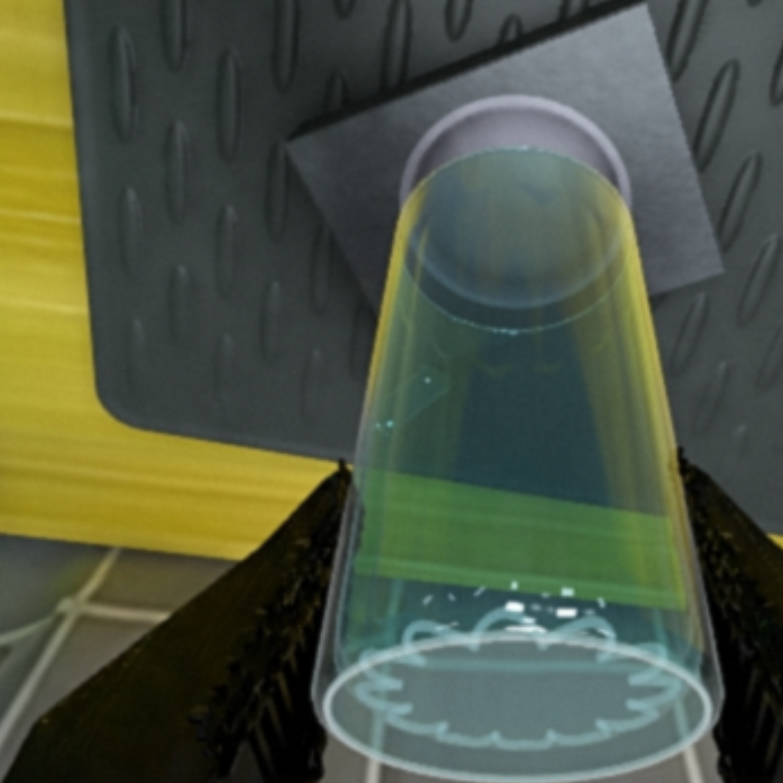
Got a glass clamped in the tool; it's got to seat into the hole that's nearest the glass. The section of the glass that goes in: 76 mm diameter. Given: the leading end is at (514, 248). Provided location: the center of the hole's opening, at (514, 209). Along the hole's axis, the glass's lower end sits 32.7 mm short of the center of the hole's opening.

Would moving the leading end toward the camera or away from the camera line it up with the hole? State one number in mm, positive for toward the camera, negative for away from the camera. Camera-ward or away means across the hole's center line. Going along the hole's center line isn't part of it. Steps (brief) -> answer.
Leading end at (514, 248), hole at (514, 209)
Gap along the axis ≈ 32.7 mm
Pushed straight in, it lands at (516, 207)
Its miss has a component of 1.9 px toward the camera
Scale that way ≈ 2.54 px/mm
Offset = 1.9 / 2.54 = 0.7 mm
So: -0.7
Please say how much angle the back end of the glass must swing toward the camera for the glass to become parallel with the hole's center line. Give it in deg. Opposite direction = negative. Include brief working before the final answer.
Leading end at (514, 248)
50 mm back along its center line: (515, 363)
If it were straight, that would be at (511, 334)
The difference has a component of 31.5 px away from the camera
At about 3.16 px/mm, that's 31.5 / 3.16 = 10.0 mm
Its back end leans asin(10.0 / 50) = 12° that way, so its leading end points toward the camera
So: 12
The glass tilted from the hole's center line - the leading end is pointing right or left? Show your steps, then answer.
Leading end at (514, 248)
50 mm back along its center line: (515, 363)
If it were straight, that would be at (511, 334)
The difference has a component of 5.8 px right
At about 3.8 px/mm, that's 5.8 / 3.8 = 1.5 mm
Its back end leans asin(1.5 / 50) = 2° that way, so its leading end points left
So: left
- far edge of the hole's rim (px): (510, 300)
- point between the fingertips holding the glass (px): (514, 481)
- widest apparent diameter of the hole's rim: 212 px
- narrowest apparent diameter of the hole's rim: 194 px
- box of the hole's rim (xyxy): [409, 105, 621, 300]
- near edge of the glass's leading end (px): (520, 144)
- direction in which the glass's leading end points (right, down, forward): [0.01, -0.63, 0.78]
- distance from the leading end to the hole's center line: 1.0 mm
